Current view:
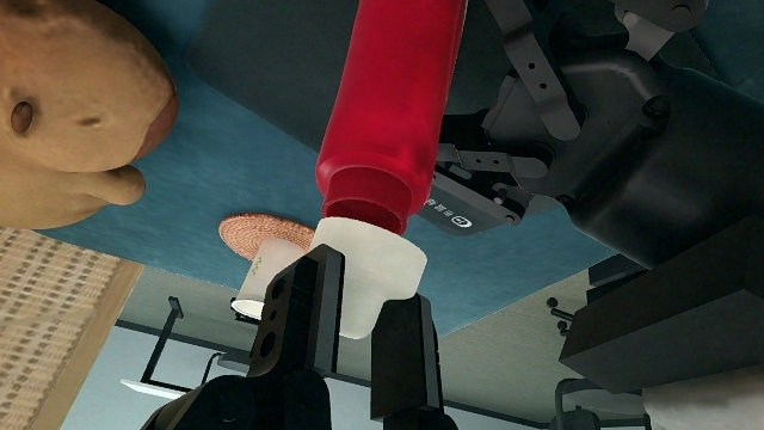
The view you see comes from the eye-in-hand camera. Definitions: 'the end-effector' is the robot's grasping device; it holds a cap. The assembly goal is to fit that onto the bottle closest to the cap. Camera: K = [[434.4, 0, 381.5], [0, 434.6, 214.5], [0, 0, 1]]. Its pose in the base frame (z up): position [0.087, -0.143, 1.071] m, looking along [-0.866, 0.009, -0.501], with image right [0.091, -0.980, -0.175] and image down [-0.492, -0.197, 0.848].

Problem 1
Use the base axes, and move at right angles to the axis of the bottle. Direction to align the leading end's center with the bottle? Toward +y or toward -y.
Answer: +y
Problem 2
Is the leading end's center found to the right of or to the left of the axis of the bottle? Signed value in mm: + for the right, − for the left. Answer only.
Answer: 5
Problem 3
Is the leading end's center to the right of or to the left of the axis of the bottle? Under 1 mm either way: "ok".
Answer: Right
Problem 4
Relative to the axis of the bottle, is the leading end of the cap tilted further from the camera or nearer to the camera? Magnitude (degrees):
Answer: 11° nearer
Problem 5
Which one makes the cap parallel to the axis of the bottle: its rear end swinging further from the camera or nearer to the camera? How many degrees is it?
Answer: 11° nearer
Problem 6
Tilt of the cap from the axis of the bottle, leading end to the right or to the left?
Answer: Right
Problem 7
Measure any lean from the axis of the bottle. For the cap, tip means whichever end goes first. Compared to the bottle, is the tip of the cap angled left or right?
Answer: Right.
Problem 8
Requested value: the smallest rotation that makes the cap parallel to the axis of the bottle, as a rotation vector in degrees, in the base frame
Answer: [8, 11, 0]
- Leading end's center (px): (372, 242)
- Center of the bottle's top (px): (363, 221)
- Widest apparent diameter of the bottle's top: 88 px
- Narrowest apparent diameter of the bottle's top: 42 px
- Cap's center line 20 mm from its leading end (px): (352, 298)
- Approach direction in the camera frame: [0.18, -0.85, 0.50]
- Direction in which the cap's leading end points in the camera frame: [0.33, -0.89, 0.32]
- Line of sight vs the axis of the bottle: 61°
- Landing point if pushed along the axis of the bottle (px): (376, 226)
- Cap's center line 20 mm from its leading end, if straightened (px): (361, 297)
